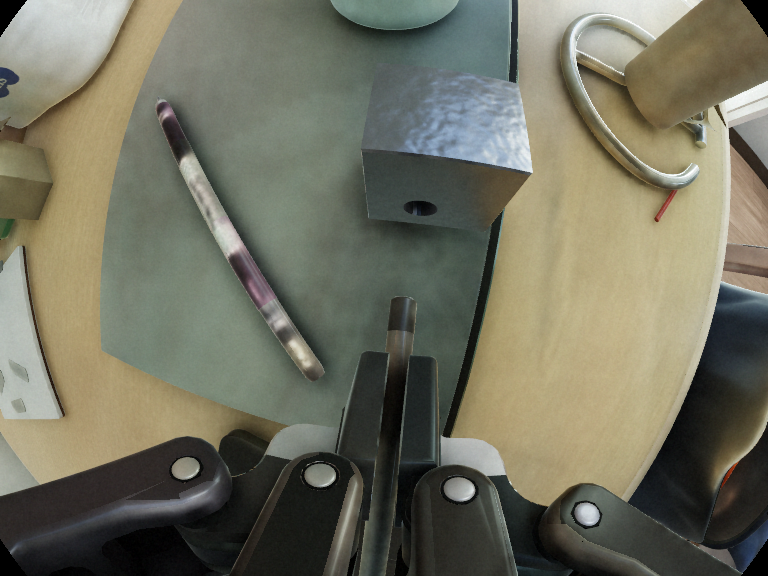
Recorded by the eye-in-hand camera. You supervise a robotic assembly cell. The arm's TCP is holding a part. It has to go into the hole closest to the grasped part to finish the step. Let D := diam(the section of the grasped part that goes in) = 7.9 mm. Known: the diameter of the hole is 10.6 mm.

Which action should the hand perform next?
Tilt the part's rear end 7° away from the viewer, pivoting on its leading end. Shift the part 3 mm to the right and 4 mm toward the viewer. Then slide it straight in.
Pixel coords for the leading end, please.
(403, 298)
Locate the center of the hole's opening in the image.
(420, 208)
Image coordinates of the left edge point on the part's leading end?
(390, 297)
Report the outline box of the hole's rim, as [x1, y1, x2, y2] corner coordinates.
[403, 200, 437, 215]
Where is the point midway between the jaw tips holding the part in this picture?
(395, 386)
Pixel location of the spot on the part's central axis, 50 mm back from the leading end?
(385, 470)
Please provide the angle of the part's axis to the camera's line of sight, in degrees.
73°
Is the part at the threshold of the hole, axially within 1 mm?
no
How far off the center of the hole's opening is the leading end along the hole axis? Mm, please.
28 mm
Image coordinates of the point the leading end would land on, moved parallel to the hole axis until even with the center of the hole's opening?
(411, 213)
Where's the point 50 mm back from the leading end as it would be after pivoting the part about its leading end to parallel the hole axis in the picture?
(385, 463)
